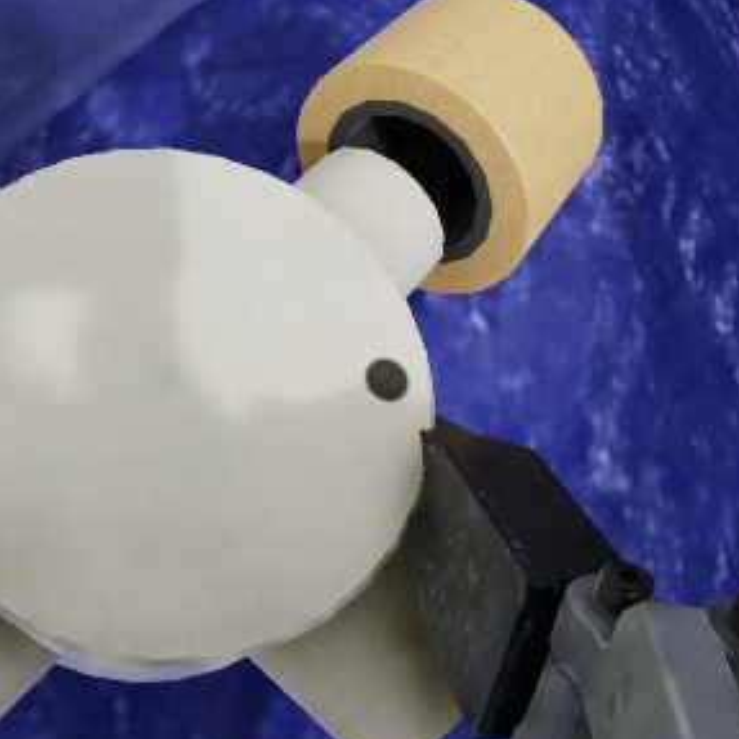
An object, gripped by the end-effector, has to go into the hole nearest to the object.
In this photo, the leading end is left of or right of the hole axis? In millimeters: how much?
0.1 mm left
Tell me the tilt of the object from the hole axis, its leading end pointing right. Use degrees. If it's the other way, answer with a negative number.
1
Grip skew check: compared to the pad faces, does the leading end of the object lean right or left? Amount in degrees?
44° right
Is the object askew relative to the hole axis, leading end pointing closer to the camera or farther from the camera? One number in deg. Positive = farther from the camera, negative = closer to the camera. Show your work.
If it were straight, the object would be seen about 46° from end-on
It's seen about 53° from end-on
Its tail end leans 53 - 46 = 7° farther from the camera, so its leading end points closer to the camera
Final answer: -7
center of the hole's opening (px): [406, 184]
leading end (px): [381, 210]
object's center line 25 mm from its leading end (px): [285, 304]
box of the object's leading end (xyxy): [320, 145, 445, 272]
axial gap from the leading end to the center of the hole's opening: 7.0 mm
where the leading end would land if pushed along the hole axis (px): [401, 189]
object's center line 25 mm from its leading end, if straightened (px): [295, 298]
